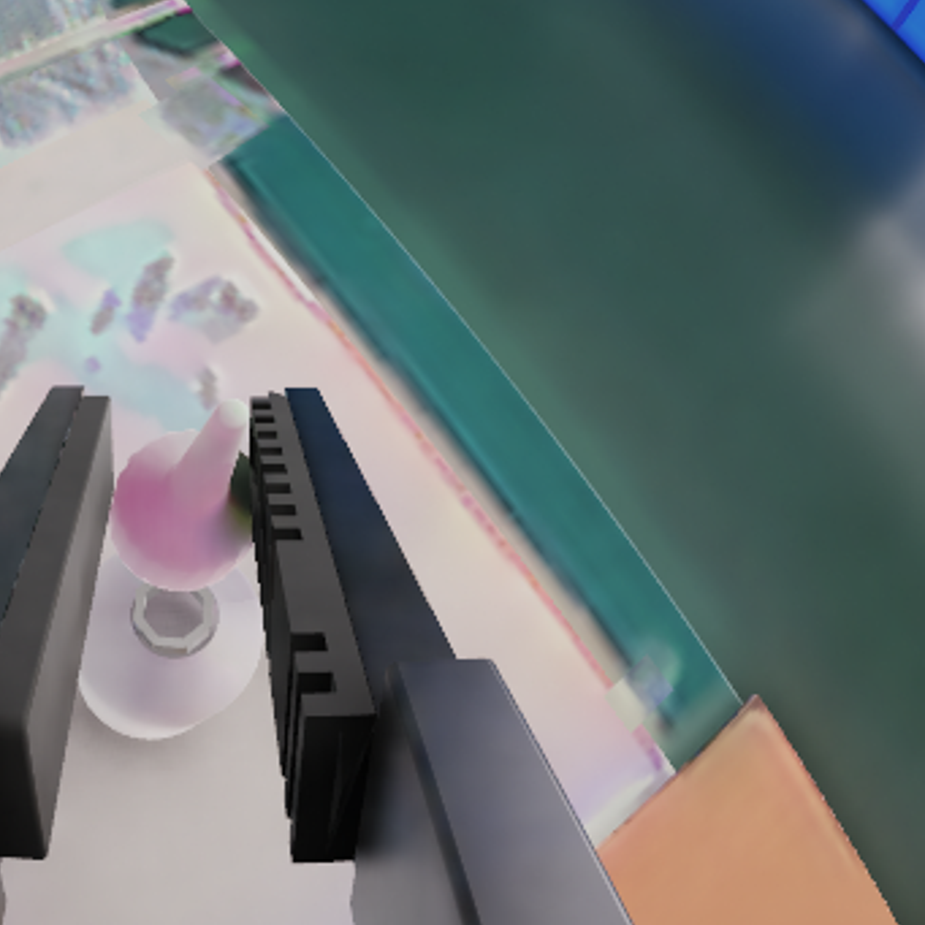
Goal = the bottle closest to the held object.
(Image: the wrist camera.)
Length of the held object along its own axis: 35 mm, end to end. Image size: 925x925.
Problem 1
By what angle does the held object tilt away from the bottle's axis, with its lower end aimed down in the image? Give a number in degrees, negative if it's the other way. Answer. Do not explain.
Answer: -2
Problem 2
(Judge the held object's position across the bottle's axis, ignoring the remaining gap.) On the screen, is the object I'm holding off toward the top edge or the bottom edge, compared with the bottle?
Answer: top
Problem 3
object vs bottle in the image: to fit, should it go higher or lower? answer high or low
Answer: low
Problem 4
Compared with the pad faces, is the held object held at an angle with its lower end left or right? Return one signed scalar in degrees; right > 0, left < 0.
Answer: -7
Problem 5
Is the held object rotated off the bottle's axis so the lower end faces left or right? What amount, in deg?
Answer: Left, 6°
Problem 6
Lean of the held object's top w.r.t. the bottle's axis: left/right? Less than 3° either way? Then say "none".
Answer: Right
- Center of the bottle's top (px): (173, 608)
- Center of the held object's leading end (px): (178, 523)
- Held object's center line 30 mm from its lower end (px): (218, 432)
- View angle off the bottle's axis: 12°
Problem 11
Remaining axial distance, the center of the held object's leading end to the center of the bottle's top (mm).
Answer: Can't tell exactly from nearly end-on: roughly 28 to 43 mm. A side view would settle it.
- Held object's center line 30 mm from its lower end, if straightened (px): (178, 417)
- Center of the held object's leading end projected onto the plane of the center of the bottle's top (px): (178, 591)
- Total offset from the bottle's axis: 2.7 mm
